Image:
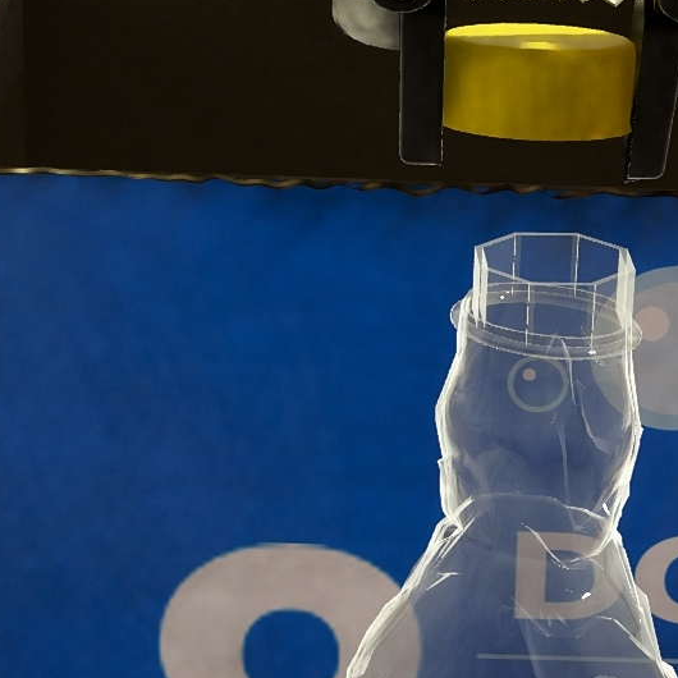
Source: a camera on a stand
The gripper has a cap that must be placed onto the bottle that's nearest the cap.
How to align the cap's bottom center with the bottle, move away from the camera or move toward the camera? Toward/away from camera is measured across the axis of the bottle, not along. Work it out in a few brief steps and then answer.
Bottom at (534, 124), bottle at (554, 258)
Gap along the axis ≈ 29.0 mm
Pushed straight on, it lands at (524, 279)
Its miss has a component of 22.8 px toward the camera
Scale that way ≈ 1.86 px/mm
Offset = 22.8 / 1.86 = 12.3 mm
Final answer: away
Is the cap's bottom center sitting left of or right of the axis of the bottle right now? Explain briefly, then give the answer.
Bottom at (534, 124), bottle at (554, 258)
Gap along the axis ≈ 29.0 mm
Pushed straight on, it lands at (524, 279)
Its miss has a component of 28.3 px left
Scale that way ≈ 5.52 px/mm
Offset = 28.3 / 5.52 = 5.1 mm
Final answer: left
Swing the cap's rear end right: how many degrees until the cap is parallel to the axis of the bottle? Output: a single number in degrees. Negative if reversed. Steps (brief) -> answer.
Bottom at (534, 124)
10 mm back along its center line: (536, 68)
If it were straight, that would be at (537, 70)
The difference has a component of 0.8 px left
At about 5.71 px/mm, that's 0.8 / 5.71 = 0.1 mm
Its rear end leans asin(0.1 / 10) = 1° that way, so its bottom points right
Final answer: 1
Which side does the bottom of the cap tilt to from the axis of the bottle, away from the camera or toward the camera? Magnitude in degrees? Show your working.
If it were straight, the cap would be seen about 73° from end-on
It's seen about 79° from end-on
Its rear end leans 79 - 73 = 6° away from the camera, so its bottom points toward the camera
Final answer: toward, 6°
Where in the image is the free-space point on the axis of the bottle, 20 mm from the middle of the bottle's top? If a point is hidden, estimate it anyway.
(561, 154)
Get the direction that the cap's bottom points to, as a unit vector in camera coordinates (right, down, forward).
[-0.03, 0.97, 0.25]
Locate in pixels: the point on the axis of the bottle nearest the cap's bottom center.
(564, 106)
